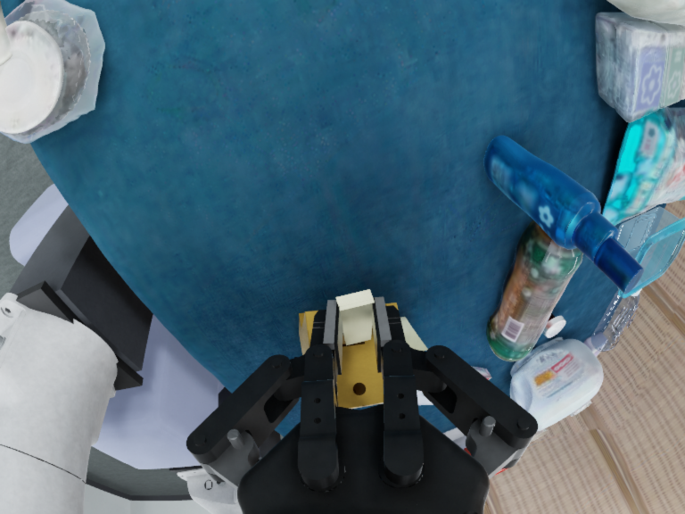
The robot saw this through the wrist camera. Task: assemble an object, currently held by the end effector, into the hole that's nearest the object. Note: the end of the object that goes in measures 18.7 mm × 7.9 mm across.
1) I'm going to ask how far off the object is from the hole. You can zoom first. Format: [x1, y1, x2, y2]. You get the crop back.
[310, 290, 410, 390]
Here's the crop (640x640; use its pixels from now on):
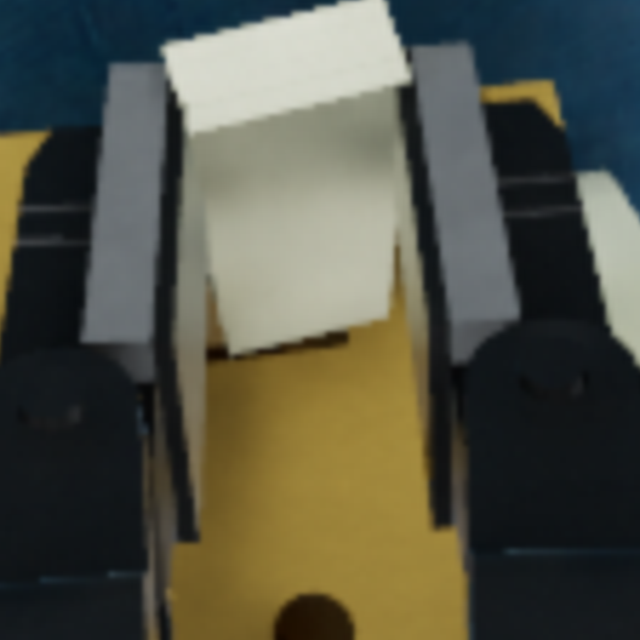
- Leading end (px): [300, 304]
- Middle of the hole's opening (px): [259, 317]
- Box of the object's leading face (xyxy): [213, 253, 388, 355]
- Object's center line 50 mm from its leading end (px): [292, 164]
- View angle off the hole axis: 18.0°
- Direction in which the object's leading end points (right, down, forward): [0.06, 0.48, 0.87]
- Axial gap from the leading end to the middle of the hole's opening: 0.54 cm
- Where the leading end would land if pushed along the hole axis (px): [291, 316]
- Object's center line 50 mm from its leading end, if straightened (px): [409, 169]

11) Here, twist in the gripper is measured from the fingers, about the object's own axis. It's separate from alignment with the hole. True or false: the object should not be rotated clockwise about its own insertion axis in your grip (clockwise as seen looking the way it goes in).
False

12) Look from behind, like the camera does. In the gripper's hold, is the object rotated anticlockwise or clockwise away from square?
It's rotated anticlockwise by 11.1 degrees.

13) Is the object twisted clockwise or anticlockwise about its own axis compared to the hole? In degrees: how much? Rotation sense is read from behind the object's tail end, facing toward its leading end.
Anticlockwise, 4.0°

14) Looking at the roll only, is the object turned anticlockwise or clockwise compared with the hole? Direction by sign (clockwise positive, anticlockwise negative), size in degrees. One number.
-4.0

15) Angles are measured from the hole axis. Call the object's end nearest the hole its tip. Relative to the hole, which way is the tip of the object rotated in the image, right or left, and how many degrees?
Right, 12.6 degrees

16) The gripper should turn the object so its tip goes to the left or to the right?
So the tip goes to the left.
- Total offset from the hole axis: 0.38 cm
